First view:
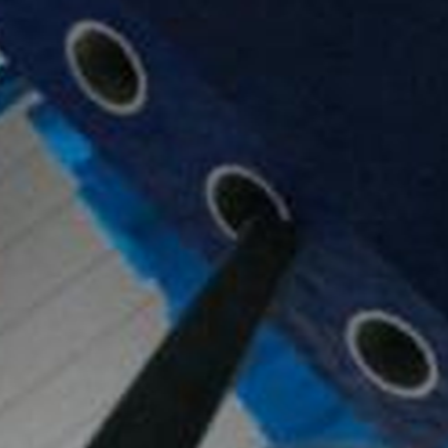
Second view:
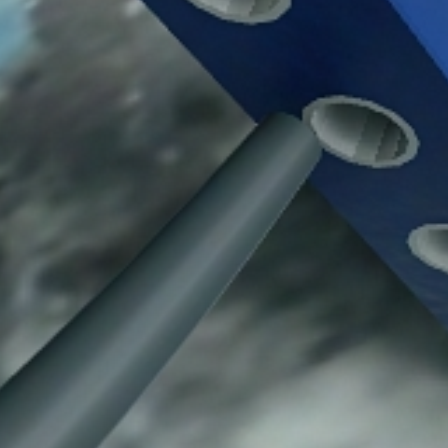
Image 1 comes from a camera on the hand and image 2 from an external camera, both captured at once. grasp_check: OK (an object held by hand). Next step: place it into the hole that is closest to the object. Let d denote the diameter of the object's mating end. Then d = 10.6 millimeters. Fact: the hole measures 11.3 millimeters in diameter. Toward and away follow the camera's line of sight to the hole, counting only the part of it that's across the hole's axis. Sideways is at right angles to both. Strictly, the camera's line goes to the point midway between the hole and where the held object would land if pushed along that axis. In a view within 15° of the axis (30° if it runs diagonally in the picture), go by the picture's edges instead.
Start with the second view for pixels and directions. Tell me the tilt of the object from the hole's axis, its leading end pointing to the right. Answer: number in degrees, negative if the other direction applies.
+14
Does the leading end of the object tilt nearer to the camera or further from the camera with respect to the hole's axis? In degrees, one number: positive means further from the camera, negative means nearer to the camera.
+3
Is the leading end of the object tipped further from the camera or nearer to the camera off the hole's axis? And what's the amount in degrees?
Further, 3°
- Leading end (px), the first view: x=273, y=236
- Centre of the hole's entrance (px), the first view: x=247, y=210
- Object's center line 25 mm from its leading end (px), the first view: x=191, y=369
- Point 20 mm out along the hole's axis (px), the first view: x=148, y=297
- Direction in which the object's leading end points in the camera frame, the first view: [0.43, -0.66, 0.61]
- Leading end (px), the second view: x=292, y=137
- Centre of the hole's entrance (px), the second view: x=359, y=133
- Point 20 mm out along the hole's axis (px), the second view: x=297, y=295
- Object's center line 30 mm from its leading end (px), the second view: x=115, y=346
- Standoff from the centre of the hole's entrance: 3.6 mm
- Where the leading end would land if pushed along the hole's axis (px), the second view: x=303, y=110
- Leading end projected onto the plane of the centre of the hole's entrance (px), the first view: x=290, y=221
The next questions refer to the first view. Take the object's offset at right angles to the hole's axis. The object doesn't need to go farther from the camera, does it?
Yes, it does.
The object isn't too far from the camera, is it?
No, it isn't.
